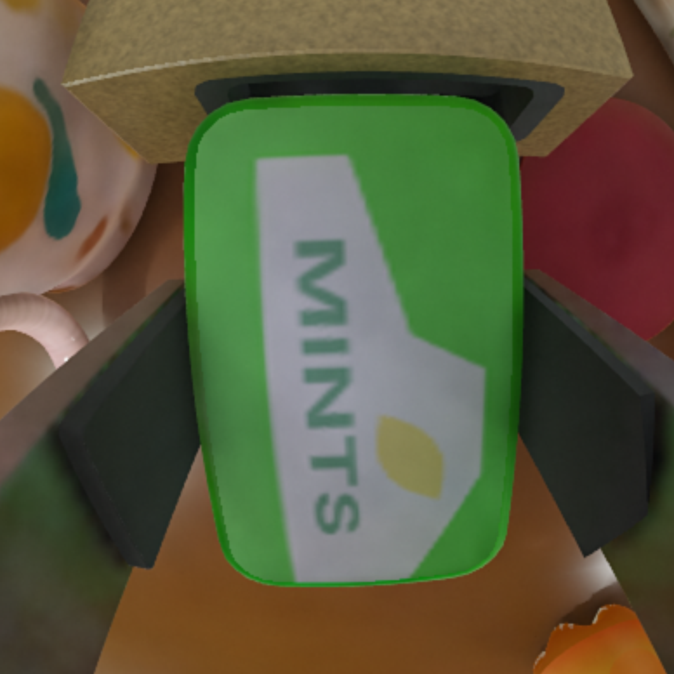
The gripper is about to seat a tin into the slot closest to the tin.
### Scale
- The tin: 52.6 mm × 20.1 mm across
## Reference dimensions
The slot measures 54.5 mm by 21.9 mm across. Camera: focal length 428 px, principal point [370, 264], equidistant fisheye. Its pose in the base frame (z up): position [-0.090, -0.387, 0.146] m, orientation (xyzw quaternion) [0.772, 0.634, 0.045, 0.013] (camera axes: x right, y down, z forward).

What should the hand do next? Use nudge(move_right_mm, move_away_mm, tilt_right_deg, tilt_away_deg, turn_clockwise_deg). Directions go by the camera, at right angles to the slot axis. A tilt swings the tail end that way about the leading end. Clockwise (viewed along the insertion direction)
nudge(5.5, 6.4, 0, -10, 0)

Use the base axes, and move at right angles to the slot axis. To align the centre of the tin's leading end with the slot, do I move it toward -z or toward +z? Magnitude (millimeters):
6.0 mm -z

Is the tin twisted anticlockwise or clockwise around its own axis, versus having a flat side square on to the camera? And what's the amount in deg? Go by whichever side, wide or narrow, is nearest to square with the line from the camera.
1 deg clockwise

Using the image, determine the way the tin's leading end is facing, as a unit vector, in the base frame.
[-0.98, 0.17, -0.06]

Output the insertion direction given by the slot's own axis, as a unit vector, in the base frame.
[-0.96, 0.17, -0.23]

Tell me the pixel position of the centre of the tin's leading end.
[351, 108]

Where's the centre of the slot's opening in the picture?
[381, 110]

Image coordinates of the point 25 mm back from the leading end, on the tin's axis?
[354, 255]

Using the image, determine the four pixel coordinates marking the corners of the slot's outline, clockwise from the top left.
[222, 85], [540, 88], [501, 138], [249, 139]

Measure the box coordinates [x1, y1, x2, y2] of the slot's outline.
[222, 85, 540, 139]

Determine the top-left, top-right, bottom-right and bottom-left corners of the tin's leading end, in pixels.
[213, 96], [489, 92], [458, 126], [241, 129]

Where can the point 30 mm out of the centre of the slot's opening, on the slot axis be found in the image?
[388, 270]

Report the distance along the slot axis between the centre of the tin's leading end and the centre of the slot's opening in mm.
3.0 mm

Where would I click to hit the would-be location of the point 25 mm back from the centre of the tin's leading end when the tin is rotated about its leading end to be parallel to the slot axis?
[354, 253]

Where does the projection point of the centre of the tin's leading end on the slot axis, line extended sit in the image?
[382, 124]

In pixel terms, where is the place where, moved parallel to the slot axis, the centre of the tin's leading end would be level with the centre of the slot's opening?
[350, 93]
